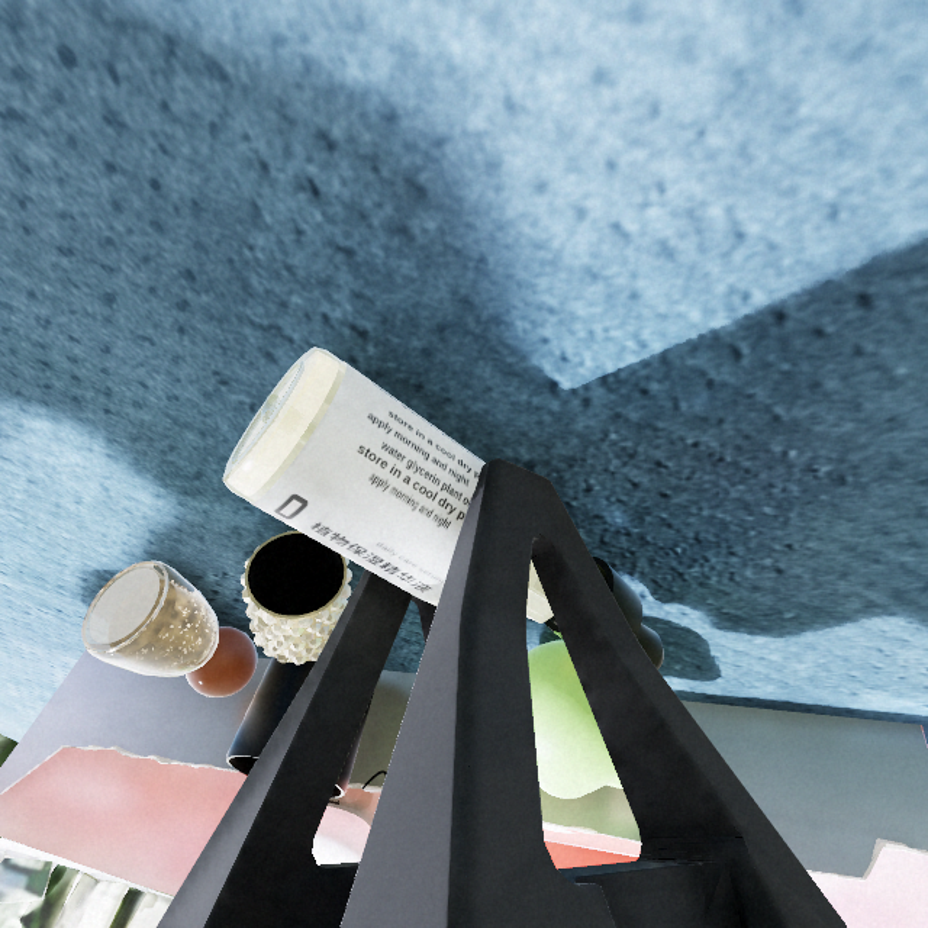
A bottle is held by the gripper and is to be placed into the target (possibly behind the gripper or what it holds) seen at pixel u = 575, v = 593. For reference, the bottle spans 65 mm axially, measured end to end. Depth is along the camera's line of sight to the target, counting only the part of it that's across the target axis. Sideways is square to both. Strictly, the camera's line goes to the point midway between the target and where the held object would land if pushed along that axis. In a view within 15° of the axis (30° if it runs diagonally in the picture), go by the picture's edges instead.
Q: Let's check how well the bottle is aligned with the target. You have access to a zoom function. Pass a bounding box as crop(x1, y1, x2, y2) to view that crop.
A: crop(370, 380, 670, 680)
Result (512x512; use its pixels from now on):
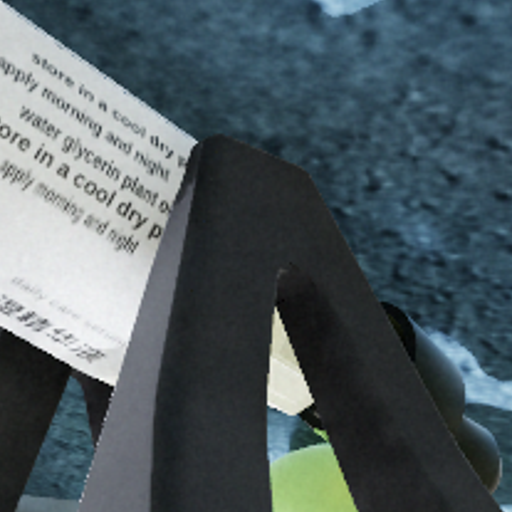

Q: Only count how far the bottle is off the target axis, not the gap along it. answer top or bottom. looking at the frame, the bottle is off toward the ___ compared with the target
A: bottom

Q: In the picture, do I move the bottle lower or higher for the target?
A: Move it higher in the picture.

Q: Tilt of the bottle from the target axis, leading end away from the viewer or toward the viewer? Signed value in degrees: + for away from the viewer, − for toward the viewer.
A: -5

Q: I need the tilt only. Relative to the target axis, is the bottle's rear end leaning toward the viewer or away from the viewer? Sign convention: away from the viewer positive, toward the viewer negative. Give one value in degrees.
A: 5

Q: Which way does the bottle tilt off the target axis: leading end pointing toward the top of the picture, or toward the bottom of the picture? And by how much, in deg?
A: Up, 7°

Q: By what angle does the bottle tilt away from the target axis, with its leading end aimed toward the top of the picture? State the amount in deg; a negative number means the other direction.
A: 7

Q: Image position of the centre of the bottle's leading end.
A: (304, 360)

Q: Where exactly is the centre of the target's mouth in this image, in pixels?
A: (350, 363)

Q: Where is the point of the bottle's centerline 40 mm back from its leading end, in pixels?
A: (35, 188)

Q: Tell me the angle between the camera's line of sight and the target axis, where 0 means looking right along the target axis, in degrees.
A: 46°

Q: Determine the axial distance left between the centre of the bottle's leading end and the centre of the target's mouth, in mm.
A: 6.3 mm

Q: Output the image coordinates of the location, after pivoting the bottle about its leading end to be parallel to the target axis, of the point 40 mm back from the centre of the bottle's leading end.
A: (75, 158)

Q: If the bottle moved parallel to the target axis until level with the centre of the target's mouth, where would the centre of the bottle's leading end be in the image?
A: (334, 386)
